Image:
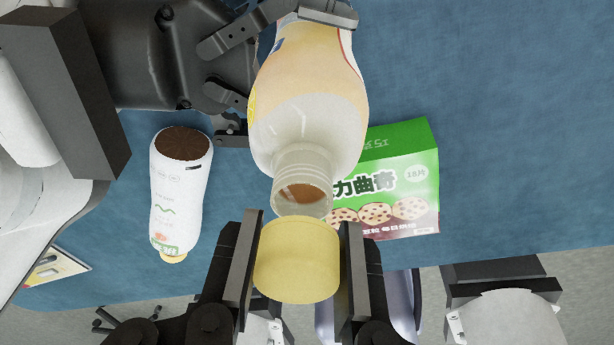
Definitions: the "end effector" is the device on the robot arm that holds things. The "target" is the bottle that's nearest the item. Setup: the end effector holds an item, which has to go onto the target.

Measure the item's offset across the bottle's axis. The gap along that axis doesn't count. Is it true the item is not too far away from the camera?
No
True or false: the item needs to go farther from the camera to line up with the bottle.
False
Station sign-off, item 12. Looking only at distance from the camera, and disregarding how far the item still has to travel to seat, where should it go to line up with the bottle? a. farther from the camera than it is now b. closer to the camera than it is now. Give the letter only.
b
